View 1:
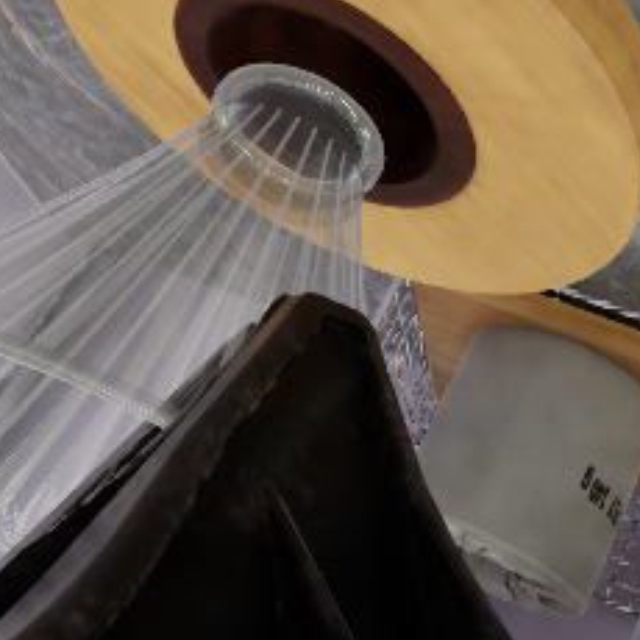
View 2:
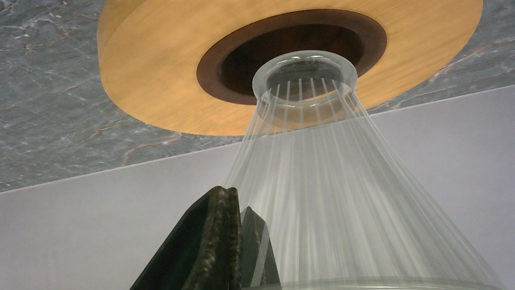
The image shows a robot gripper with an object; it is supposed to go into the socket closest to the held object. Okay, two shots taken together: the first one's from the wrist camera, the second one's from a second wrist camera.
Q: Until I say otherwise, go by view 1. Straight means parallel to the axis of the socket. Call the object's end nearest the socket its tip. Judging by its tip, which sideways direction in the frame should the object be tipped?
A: Right
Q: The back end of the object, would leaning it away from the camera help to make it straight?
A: Yes
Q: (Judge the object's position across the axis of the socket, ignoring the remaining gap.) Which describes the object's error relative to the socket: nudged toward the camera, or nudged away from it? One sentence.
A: It's nudged away from the camera.
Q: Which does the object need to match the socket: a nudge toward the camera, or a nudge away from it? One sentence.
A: It needs a nudge toward the camera.
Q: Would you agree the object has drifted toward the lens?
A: No
